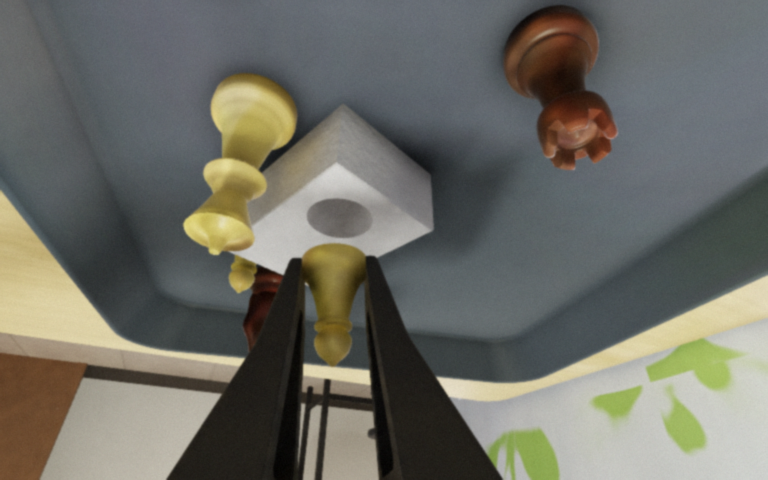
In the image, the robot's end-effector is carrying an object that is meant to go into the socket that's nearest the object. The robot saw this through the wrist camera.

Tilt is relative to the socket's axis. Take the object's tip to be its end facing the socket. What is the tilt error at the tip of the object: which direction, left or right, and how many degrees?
Left, 4°
